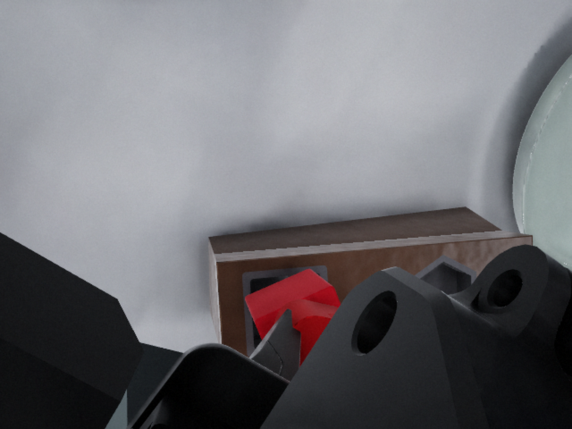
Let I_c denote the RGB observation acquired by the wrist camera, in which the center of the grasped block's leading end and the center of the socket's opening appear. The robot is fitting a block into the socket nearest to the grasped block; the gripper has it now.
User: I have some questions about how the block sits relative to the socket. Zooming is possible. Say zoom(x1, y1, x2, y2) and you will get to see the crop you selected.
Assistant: zoom(230, 250, 370, 390)
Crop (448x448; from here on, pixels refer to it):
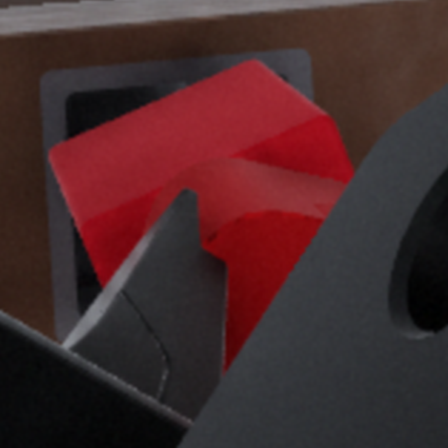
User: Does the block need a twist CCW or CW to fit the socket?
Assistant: It needs a 19° twist CW.
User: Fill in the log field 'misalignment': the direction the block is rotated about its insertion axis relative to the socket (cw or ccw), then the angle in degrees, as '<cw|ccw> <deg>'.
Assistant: ccw 19
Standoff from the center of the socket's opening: 8 mm
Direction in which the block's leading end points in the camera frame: [-0.18, -0.07, 0.98]
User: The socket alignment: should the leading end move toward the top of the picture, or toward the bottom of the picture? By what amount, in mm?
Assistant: Down, 1 mm
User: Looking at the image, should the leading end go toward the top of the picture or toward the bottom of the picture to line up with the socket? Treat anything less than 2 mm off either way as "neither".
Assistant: neither
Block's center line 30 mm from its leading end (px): [244, 275]
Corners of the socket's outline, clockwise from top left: [64, 93], [289, 72], [300, 294], [78, 320]
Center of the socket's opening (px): [184, 195]
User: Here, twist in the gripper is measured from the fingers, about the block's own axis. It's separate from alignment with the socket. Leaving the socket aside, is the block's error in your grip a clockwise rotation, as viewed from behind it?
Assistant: Yes
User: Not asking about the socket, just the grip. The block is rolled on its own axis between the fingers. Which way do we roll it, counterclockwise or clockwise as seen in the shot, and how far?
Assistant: Counterclockwise, 35°
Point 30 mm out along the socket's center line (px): [229, 258]
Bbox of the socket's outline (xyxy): [64, 72, 300, 320]
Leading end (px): [194, 206]
